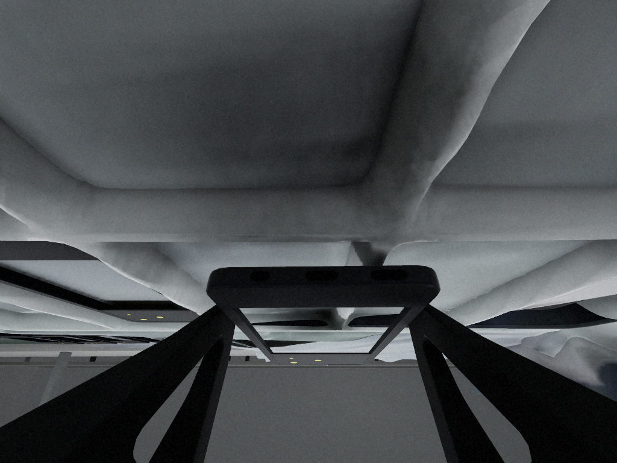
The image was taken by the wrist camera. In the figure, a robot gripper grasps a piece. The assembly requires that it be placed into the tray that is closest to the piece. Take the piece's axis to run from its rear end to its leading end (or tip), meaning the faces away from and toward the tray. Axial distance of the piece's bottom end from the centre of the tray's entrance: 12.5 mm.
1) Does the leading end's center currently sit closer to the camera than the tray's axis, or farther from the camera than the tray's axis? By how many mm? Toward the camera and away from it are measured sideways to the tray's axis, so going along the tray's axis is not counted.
Hard to tell from this view: probably between 2.0 mm closer and 9.0 mm farther. A closer look or another angle would help.
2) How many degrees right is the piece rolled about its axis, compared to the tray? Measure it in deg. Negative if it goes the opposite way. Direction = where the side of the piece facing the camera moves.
-1
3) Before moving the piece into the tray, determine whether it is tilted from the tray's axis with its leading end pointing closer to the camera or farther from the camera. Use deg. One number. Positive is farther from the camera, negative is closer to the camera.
6
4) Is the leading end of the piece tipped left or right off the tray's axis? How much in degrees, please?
0°
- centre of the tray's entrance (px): (268, 307)
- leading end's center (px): (320, 330)
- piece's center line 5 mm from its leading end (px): (320, 340)
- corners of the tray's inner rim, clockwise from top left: (69, 241), (384, 240), (337, 329), (230, 329)
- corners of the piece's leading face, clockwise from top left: (202, 266), (443, 264), (367, 355), (274, 355)
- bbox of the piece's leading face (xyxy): [202, 264, 443, 355]
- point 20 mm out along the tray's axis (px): (266, 344)
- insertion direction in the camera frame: [0.00, -0.88, 0.47]
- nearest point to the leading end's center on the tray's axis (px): (267, 329)
